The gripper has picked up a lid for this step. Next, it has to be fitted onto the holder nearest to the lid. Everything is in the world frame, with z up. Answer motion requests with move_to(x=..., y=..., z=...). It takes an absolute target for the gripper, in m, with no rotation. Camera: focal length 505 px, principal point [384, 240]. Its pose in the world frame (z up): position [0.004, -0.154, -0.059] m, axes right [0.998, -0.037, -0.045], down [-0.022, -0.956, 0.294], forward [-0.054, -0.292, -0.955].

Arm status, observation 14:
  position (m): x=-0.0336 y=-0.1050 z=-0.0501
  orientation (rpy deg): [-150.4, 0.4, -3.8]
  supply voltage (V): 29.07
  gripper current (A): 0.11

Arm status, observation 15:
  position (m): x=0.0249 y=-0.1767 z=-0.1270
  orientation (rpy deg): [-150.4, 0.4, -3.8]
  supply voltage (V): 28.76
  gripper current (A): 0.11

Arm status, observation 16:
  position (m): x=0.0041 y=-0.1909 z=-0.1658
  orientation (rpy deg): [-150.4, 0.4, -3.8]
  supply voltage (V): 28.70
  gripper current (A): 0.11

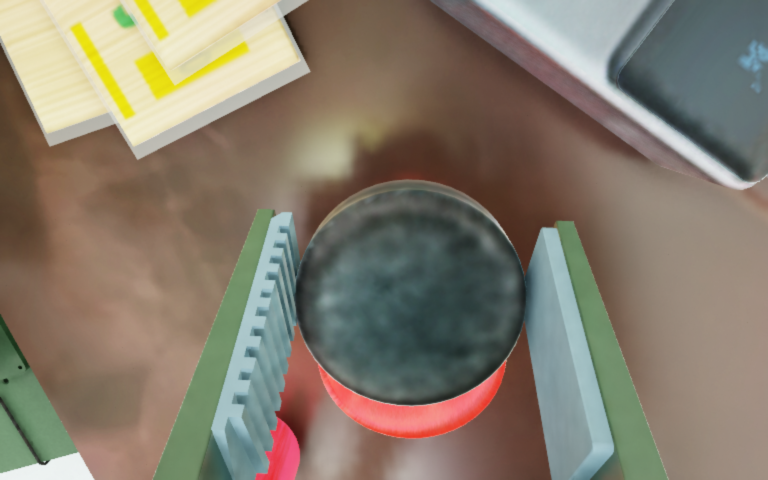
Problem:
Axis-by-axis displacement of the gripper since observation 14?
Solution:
x=0.0377 y=-0.0859 z=-0.1157
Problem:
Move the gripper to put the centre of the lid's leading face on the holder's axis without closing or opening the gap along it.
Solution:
move_to(x=0.0041, y=-0.2141, z=-0.1658)
